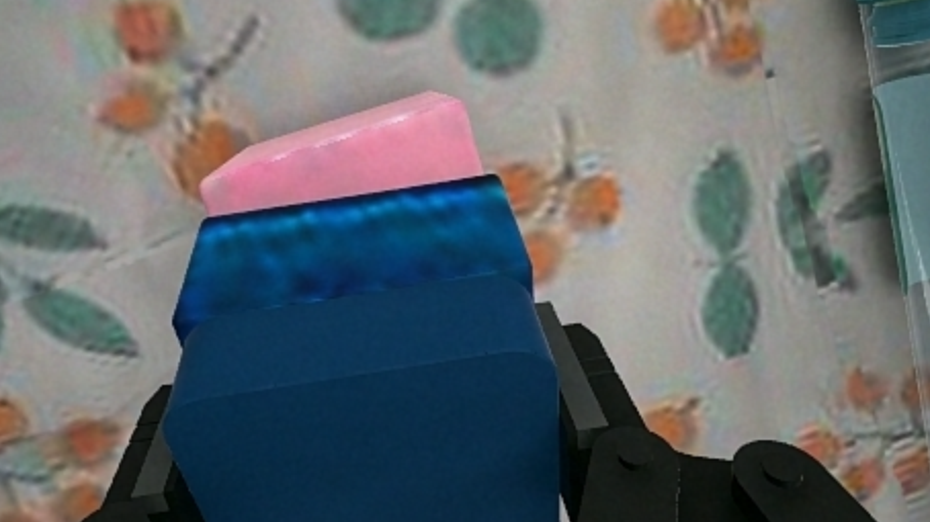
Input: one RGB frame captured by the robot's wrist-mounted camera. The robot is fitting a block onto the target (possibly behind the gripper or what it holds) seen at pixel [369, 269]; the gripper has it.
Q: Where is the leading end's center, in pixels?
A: (373,302)

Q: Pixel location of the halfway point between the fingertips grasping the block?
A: (376,366)

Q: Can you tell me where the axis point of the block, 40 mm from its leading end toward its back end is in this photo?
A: (382,451)

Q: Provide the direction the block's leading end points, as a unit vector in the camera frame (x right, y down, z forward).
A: [-0.08, -0.50, 0.86]

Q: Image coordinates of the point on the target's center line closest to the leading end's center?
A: (370,289)

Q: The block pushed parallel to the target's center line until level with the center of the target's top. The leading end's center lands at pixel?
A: (372,281)

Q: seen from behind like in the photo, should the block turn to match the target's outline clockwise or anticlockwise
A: anticlockwise

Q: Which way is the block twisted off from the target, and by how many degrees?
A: Clockwise, 8°

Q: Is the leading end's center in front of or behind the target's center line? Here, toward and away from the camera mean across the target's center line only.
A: behind

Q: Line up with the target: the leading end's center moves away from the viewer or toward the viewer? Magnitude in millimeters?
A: toward, 3.2 mm

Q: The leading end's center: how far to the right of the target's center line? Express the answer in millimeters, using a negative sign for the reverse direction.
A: 0.5

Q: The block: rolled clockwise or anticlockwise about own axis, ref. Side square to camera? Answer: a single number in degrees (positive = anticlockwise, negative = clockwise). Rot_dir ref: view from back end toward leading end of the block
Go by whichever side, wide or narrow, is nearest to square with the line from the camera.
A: 6

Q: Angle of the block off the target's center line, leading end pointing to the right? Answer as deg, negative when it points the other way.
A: -1

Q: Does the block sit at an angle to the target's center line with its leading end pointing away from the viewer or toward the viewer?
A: toward

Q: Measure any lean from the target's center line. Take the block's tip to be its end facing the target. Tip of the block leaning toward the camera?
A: Yes
